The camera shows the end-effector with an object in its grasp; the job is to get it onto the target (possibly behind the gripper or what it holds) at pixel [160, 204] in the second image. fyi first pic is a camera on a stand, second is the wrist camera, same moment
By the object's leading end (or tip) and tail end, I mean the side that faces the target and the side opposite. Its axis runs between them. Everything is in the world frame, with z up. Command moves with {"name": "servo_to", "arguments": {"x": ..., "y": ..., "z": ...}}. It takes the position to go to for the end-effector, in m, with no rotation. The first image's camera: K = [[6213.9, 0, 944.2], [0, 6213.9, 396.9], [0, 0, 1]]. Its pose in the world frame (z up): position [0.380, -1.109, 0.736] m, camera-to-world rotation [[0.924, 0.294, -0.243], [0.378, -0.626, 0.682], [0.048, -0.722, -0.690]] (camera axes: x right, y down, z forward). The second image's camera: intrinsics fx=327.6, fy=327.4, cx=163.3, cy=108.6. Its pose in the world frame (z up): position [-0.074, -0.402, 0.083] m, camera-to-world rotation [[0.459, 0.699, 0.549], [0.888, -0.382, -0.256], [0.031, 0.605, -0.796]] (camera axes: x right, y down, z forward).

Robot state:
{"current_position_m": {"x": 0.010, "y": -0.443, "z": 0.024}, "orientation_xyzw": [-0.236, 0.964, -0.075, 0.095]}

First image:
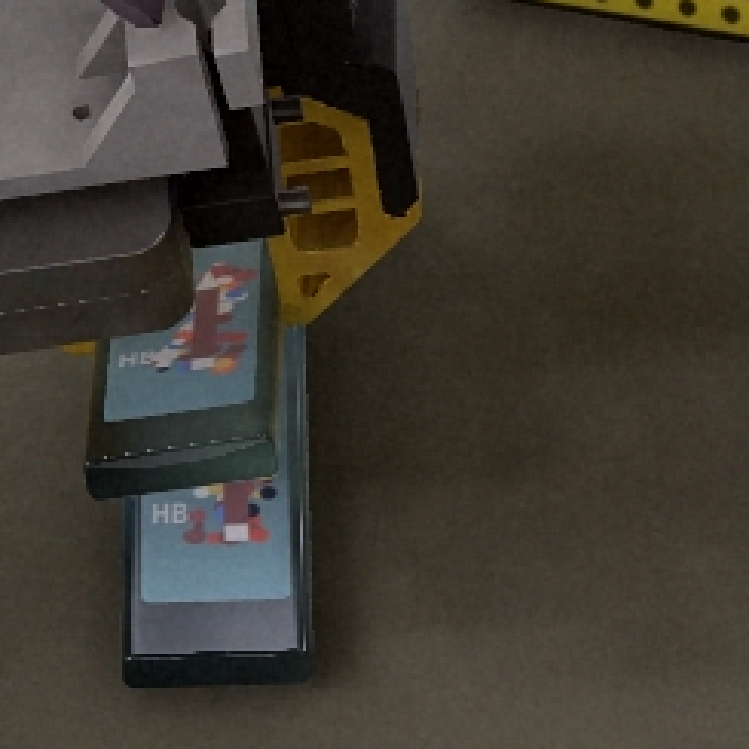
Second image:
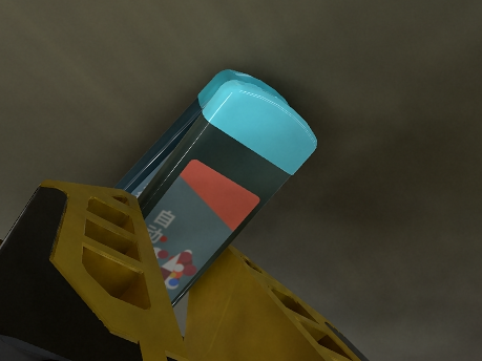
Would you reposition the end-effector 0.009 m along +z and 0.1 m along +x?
{"name": "servo_to", "arguments": {"x": 0.110, "y": -0.443, "z": 0.033}}
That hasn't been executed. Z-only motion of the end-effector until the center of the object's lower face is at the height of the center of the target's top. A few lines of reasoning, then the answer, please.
Now at {"x": 0.010, "y": -0.443, "z": 0.024}
Move by {"x": 0.000, "y": 0.000, "z": -0.016}
x: 0.010 + 0.000 = 0.010
y: -0.443 + 0.000 = -0.443
z: 0.024 - 0.016 = 0.008
So: {"name": "servo_to", "arguments": {"x": 0.010, "y": -0.443, "z": 0.008}}
